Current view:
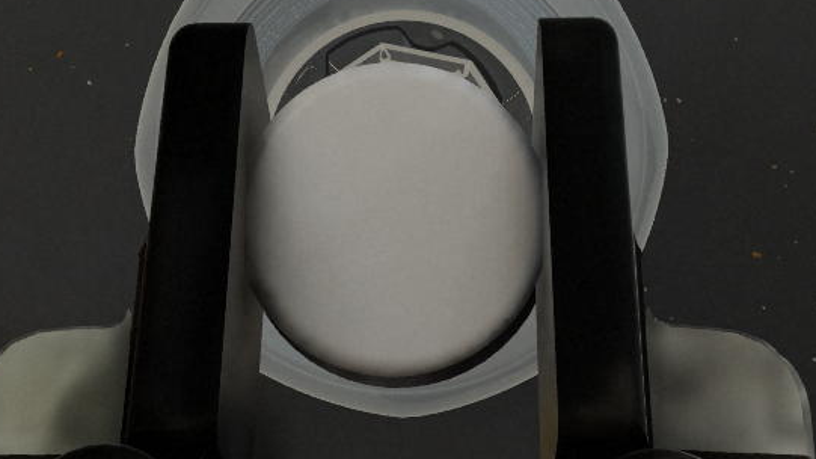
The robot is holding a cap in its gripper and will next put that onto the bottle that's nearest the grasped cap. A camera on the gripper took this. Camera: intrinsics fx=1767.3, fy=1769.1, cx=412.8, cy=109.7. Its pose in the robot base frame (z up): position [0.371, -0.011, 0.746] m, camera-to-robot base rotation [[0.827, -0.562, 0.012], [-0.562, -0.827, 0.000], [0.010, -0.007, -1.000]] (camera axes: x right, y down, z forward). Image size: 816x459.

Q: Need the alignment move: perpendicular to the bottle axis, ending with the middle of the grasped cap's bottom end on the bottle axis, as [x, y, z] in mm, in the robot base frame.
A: [4.1, 4.9, 0.0]

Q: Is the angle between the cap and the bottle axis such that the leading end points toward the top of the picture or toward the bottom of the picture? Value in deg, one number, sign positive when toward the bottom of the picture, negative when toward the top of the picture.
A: +8

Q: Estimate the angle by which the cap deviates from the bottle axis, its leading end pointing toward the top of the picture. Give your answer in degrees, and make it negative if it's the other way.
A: -8

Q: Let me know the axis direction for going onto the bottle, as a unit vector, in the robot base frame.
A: [0.00, 0.00, -1.00]

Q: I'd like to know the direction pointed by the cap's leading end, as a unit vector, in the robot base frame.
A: [-0.05, -0.13, -0.99]

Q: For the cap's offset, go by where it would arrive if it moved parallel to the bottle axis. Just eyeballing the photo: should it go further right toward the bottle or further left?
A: It should go further right.

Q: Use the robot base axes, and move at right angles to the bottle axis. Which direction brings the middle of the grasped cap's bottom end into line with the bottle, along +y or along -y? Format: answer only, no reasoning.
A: +y

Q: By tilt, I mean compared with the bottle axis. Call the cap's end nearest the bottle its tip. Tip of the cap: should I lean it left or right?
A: Left.

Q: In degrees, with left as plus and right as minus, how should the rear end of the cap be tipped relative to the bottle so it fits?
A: -2°

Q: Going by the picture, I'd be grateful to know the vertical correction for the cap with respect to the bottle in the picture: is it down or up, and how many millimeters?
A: Up, 6 mm

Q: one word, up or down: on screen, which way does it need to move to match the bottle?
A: up

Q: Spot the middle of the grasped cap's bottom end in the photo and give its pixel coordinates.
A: x=398, y=232

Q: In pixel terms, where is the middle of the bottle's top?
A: x=405, y=159

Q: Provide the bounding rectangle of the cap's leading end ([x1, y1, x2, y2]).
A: [245, 80, 551, 387]

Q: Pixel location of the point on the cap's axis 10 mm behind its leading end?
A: x=394, y=222

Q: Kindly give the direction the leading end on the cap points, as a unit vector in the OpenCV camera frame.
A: [0.02, 0.15, 0.99]

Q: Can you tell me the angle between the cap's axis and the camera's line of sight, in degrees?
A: 5 degrees

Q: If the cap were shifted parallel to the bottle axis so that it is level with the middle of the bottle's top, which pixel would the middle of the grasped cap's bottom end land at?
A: x=398, y=230

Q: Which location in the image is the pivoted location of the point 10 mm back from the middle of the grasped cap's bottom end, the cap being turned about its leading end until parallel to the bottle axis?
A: x=398, y=239

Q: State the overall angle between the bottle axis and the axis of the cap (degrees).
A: 8 degrees
